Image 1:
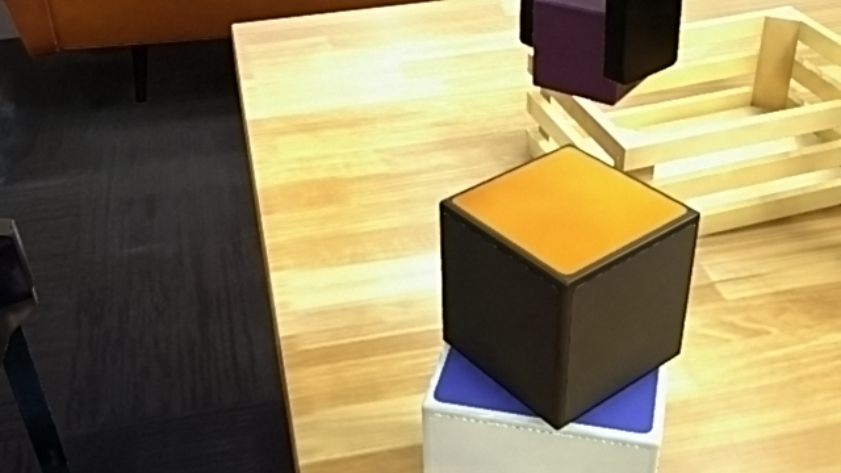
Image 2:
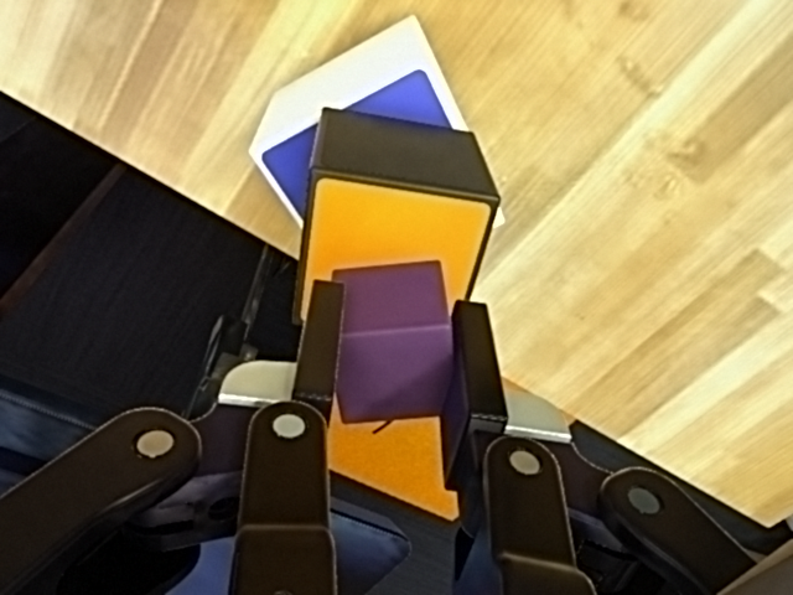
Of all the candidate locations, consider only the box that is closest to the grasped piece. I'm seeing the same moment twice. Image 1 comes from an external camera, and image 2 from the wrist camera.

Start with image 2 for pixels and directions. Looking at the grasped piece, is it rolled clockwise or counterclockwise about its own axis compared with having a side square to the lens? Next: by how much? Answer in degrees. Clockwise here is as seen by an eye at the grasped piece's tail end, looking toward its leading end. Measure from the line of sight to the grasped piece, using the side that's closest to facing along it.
counterclockwise, 5°

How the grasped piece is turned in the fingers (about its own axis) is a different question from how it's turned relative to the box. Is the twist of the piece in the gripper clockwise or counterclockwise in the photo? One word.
counterclockwise

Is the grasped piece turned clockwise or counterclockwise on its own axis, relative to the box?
counterclockwise

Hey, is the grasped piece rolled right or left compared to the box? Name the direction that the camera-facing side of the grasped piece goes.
left

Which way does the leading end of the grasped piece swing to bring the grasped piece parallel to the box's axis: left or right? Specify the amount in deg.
left, 1°

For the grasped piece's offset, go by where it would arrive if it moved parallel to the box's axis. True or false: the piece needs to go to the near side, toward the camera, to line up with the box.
False

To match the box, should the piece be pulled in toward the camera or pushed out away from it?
Pushed out

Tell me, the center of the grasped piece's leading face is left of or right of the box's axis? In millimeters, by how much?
left, 0.4 mm

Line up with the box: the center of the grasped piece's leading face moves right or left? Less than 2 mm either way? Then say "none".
none
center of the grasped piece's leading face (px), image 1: [593, 79]
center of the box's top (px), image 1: [568, 205]
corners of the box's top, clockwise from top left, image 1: [436, 199], [569, 140], [703, 210], [565, 284]
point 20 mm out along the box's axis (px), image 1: [571, 144]
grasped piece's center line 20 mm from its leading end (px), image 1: [597, 10]
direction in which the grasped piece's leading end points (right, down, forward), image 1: [0.05, 0.83, 0.56]
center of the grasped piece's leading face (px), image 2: [391, 307]
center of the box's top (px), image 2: [390, 266]
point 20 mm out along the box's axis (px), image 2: [393, 305]
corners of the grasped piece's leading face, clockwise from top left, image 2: [330, 267], [441, 257], [446, 343], [346, 352]
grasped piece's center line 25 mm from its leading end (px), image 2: [393, 378]
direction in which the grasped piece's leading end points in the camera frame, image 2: [-0.02, -0.57, 0.82]
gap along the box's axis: 35.6 mm
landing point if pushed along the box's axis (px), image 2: [387, 234]
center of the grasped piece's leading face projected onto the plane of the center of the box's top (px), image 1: [586, 188]

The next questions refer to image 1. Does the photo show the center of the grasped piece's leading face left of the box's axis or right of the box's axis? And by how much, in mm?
right, 5.0 mm
